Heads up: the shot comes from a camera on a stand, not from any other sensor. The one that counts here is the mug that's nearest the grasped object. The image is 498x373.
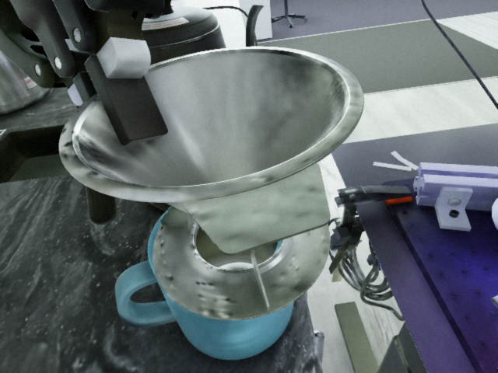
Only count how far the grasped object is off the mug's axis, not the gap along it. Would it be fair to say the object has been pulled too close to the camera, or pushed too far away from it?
pulled
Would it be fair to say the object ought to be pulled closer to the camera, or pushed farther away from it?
pushed
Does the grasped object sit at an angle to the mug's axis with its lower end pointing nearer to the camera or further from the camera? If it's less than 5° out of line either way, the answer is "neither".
neither
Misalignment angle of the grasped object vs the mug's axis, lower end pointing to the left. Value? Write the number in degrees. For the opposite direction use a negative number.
-1
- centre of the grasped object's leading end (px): [239, 233]
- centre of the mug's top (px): [217, 230]
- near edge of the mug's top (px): [229, 293]
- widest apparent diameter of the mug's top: 143 px
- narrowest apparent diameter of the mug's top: 107 px
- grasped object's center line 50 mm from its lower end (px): [224, 163]
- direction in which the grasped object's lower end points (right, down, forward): [0.12, 0.74, 0.67]
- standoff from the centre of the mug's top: 1.9 mm
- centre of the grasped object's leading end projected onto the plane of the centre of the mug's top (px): [240, 236]
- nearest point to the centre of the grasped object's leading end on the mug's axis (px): [216, 228]
